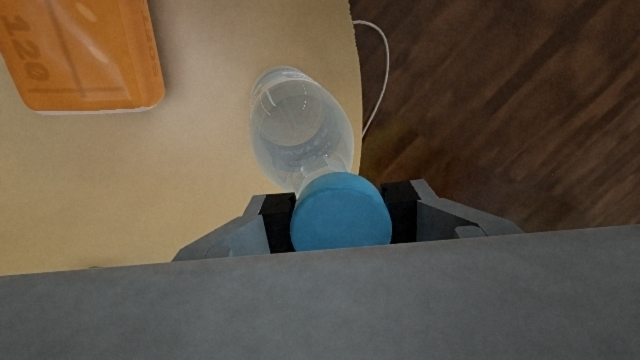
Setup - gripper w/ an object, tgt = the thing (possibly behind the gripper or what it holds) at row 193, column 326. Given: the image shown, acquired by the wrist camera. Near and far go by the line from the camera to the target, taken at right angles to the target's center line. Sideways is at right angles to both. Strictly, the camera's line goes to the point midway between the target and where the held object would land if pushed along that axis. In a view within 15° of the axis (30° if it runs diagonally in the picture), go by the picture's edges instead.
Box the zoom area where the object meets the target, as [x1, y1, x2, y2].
[220, 100, 400, 280]
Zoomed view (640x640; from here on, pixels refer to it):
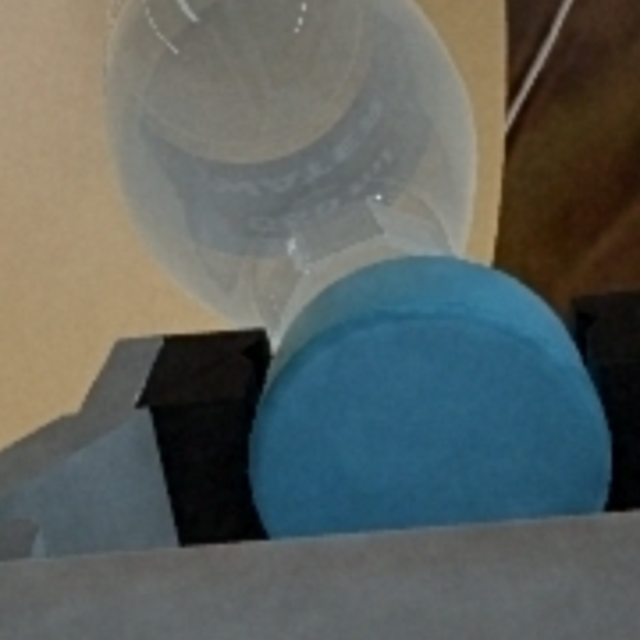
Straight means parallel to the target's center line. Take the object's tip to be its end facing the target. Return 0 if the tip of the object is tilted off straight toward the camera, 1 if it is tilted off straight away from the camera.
1
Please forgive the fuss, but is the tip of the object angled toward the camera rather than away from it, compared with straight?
No
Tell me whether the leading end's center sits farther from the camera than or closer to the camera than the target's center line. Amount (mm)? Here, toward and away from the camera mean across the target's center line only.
5 mm closer
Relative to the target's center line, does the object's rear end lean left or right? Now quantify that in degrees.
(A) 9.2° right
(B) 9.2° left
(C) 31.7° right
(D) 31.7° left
B
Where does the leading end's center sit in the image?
(424, 403)
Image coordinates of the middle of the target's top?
(378, 331)
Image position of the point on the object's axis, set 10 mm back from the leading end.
(427, 449)
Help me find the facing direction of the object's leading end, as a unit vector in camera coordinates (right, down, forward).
[0.04, -0.31, 0.95]
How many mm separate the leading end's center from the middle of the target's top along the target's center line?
24 mm
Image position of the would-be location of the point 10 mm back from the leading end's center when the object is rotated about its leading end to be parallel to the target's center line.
(453, 462)
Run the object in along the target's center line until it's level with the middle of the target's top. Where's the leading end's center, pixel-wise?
(372, 296)
